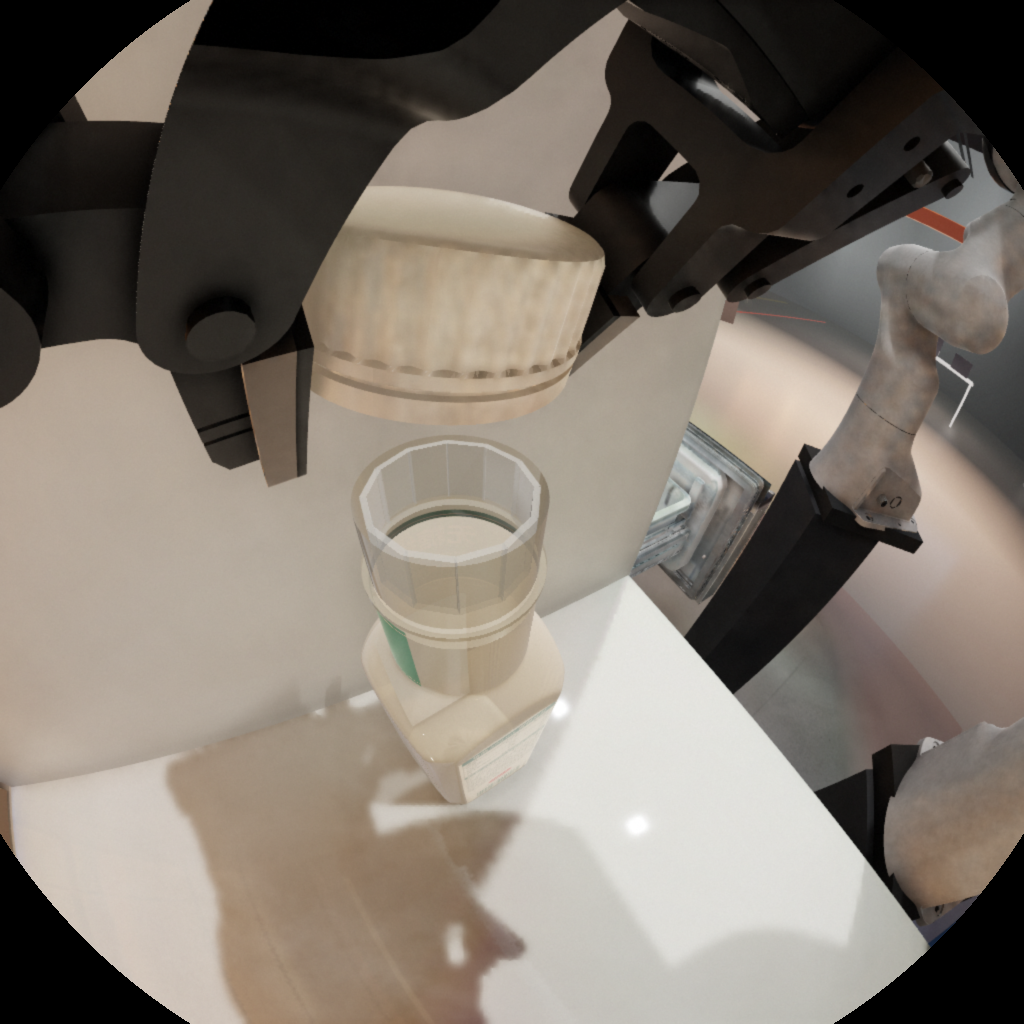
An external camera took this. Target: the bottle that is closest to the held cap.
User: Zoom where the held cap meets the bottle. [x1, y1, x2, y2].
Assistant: [160, 100, 730, 670]
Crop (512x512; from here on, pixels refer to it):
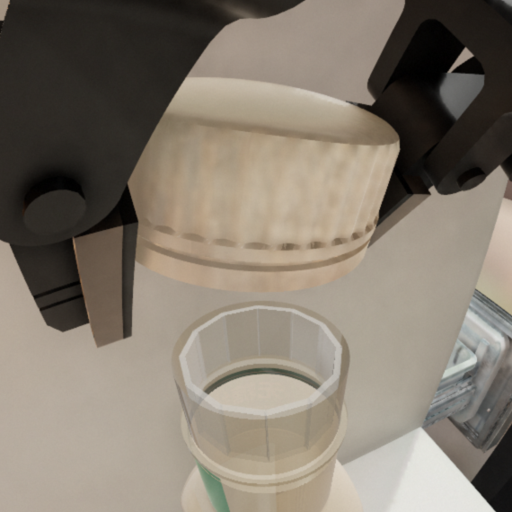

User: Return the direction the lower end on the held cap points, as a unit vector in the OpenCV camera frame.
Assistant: [-0.23, 0.63, 0.74]

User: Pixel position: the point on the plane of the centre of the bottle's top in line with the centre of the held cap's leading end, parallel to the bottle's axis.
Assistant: [249, 361]

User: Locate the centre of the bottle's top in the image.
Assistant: [260, 351]

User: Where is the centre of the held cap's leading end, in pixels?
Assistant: [241, 213]

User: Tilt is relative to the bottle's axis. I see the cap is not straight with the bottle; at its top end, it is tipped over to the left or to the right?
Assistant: It is tipped to the right.

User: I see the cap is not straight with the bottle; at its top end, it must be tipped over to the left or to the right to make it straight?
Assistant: It must be tipped to the left.

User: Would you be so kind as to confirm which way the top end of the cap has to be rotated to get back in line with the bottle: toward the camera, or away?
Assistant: Away

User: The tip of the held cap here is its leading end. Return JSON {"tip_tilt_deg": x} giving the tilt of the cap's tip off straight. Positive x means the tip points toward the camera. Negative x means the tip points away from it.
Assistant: {"tip_tilt_deg": -8}

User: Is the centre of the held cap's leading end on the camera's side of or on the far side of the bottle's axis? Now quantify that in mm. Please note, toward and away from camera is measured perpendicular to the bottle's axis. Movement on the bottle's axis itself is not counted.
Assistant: 3.2 mm to the camera's side

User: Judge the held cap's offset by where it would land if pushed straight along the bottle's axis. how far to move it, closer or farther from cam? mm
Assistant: farther, 3.2 mm
